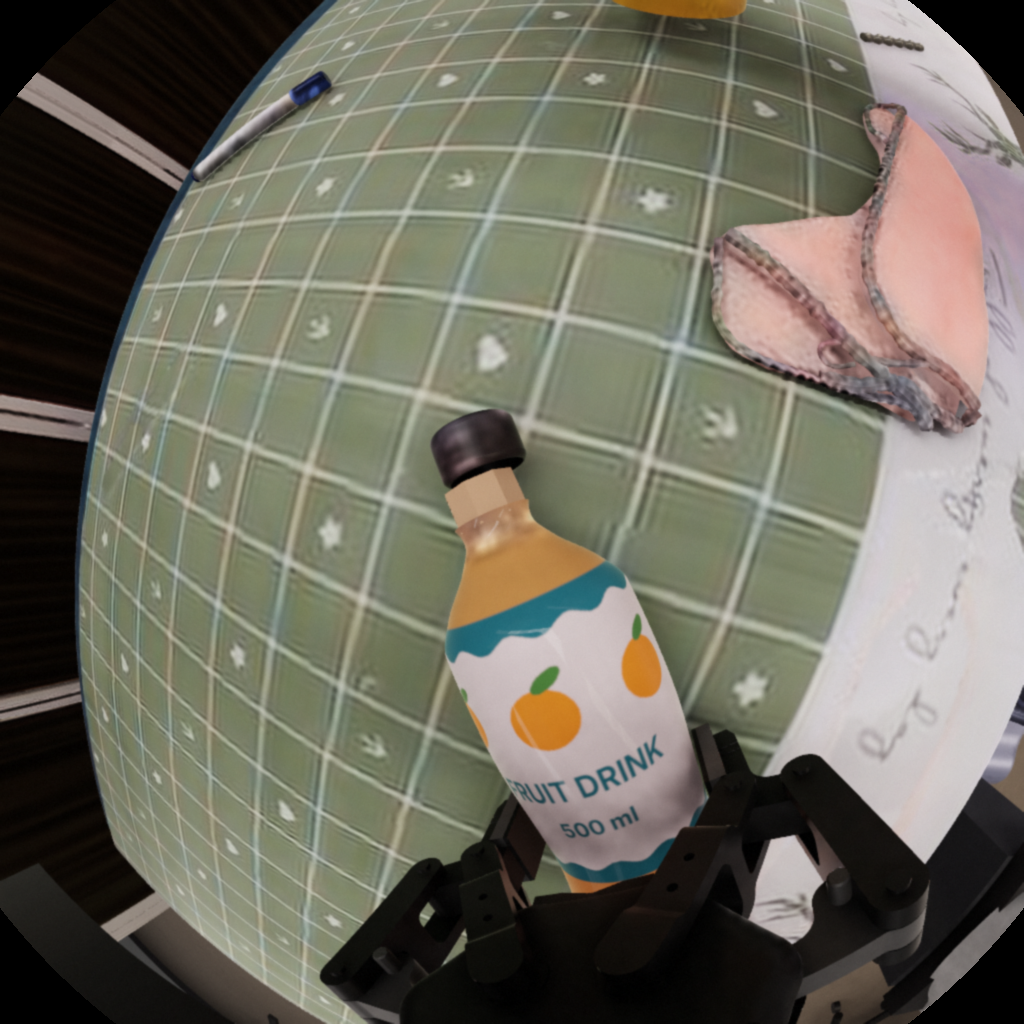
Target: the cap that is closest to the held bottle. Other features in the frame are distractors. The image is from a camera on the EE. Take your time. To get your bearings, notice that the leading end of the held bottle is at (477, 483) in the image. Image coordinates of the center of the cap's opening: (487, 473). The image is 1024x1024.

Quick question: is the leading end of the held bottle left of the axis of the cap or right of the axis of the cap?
left
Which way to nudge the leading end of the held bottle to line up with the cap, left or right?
right
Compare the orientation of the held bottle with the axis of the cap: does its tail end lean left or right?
right
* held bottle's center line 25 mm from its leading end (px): (508, 553)
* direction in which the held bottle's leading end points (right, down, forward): [-0.40, -0.91, 0.12]
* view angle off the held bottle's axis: 78°
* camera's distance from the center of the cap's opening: 14.9 cm
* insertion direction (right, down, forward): [-0.36, -0.93, 0.11]
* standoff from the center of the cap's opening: 2.6 mm
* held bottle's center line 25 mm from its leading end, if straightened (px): (504, 555)
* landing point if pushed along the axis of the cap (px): (474, 476)
